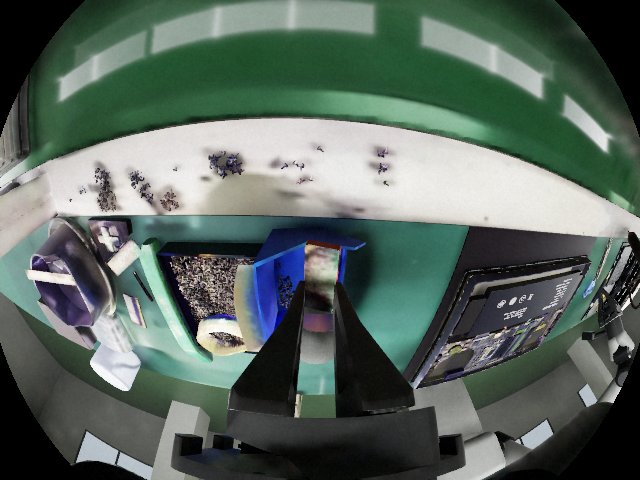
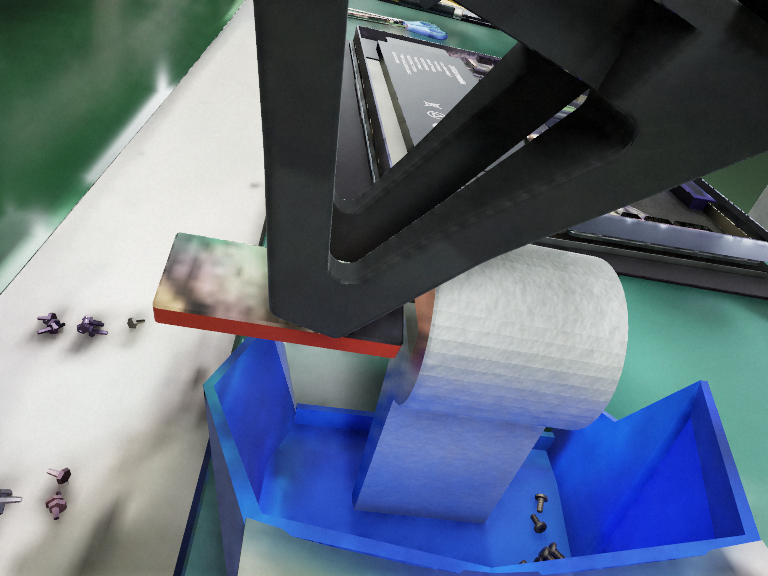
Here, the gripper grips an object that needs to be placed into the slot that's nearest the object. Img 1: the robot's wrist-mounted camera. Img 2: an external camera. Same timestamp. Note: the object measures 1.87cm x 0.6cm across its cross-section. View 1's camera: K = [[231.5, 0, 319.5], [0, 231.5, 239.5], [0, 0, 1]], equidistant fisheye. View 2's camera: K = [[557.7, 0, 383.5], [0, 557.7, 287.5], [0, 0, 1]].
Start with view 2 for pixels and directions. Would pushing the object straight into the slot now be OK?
No. Roll the object 18° counterclockwise, as seen from its tail end. Then guide it straight in.

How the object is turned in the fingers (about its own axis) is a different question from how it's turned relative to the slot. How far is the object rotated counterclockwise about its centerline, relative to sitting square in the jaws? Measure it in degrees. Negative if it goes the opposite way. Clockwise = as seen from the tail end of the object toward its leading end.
-16
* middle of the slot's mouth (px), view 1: (318, 309)
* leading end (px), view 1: (318, 307)
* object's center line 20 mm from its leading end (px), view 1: (320, 284)
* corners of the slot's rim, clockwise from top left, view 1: (303, 305), (333, 306), (334, 314), (303, 313)
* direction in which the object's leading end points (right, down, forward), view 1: [-0.05, 0.87, 0.49]
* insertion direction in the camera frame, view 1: [-0.07, 0.88, 0.47]
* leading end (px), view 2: (400, 314)
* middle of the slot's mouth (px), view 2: (410, 314)
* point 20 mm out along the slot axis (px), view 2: (315, 299)
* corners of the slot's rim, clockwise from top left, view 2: (411, 274), (418, 332), (409, 359), (403, 300)
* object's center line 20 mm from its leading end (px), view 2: (304, 298)
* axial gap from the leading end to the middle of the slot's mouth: 2.2 mm
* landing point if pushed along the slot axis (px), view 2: (410, 315)
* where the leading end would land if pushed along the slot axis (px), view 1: (318, 309)
